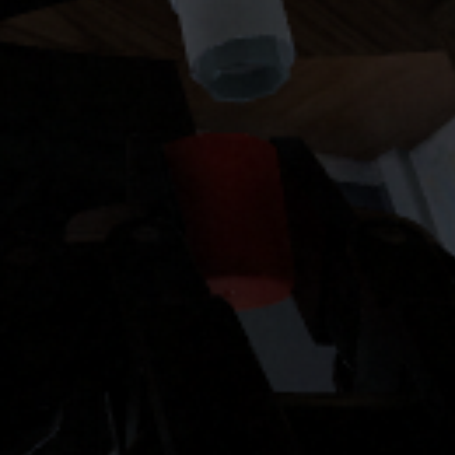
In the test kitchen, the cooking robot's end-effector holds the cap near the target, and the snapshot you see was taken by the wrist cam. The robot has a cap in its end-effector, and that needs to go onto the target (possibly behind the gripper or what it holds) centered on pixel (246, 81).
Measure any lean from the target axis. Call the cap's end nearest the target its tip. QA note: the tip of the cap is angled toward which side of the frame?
Right

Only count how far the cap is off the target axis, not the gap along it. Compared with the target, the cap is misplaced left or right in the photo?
Left

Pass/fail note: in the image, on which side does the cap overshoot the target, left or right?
Left

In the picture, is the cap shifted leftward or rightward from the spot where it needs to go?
It's shifted leftward.

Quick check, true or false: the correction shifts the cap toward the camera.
False
